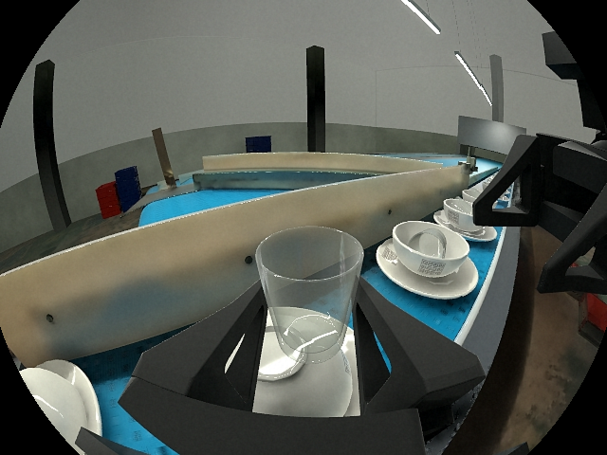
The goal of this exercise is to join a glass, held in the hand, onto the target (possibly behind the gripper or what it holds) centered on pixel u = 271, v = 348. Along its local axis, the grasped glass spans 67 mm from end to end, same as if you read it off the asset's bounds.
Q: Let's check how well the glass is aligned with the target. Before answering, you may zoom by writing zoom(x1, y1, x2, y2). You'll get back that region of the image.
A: zoom(110, 195, 370, 455)
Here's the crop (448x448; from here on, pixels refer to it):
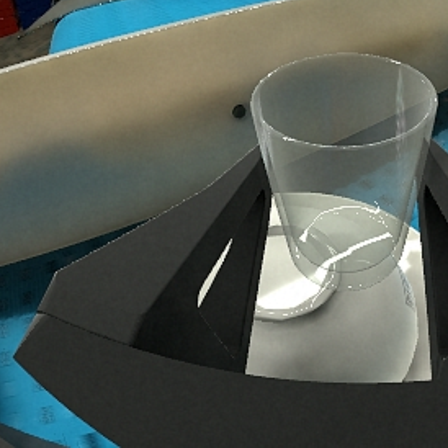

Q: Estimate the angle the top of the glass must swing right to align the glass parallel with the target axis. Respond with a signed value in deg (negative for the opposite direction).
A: 0.7

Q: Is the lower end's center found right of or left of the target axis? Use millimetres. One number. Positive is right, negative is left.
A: 25.3

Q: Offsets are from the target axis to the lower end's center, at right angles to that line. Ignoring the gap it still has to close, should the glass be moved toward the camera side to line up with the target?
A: Yes

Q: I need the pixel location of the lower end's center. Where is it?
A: [346, 247]

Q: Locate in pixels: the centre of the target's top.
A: [277, 264]

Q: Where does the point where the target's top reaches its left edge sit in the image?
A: [215, 266]

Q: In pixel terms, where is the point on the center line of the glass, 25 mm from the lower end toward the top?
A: [345, 202]

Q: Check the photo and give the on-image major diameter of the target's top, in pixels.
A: 126

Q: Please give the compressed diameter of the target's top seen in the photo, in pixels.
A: 101

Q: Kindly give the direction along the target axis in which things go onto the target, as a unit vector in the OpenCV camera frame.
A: [0.01, 0.91, 0.42]

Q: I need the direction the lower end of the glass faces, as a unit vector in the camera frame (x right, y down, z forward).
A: [0.03, 0.91, 0.42]

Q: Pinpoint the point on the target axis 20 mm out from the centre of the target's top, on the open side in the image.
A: [270, 231]

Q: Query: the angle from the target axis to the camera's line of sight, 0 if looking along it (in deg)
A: 34.3

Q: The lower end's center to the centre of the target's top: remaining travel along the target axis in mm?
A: 2.7 mm

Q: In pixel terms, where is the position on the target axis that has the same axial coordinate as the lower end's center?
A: [276, 260]

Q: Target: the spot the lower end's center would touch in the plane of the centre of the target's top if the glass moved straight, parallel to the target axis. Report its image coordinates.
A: [346, 251]
